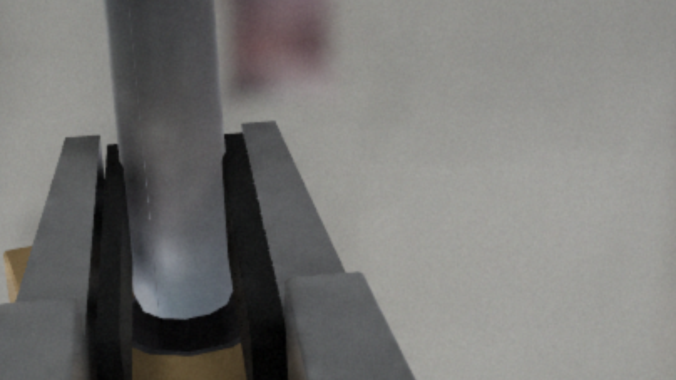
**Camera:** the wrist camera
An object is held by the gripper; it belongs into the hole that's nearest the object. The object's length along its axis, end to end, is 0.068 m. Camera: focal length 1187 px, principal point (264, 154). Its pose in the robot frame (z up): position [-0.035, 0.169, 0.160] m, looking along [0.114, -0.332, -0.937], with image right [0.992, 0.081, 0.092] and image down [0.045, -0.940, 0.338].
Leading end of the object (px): (185, 300)
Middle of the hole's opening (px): (189, 316)
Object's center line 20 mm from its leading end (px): (171, 141)
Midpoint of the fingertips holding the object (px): (175, 183)
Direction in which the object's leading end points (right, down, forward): [0.06, 0.94, 0.34]
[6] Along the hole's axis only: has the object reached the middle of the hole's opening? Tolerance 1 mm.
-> Yes
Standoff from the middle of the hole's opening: 0.2 mm
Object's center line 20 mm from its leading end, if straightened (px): (172, 141)
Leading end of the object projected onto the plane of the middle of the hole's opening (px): (185, 302)
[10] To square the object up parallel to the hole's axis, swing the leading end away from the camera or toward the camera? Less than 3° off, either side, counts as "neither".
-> neither
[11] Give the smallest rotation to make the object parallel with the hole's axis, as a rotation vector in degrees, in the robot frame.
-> [0, 0, 0]
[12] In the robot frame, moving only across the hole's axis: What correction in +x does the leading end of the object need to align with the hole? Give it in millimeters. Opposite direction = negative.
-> 0.4
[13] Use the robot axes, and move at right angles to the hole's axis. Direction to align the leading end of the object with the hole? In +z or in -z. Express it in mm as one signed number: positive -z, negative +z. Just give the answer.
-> -3.7
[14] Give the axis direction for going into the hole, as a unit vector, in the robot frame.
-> [0.13, -0.99, 0.00]
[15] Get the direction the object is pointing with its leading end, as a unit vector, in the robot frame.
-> [0.14, -0.99, 0.00]
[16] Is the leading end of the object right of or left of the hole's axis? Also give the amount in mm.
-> Left, 0.3 mm
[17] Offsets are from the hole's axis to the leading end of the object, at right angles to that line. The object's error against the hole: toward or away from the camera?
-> Away
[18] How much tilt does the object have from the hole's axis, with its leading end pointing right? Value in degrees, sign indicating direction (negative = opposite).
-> 0
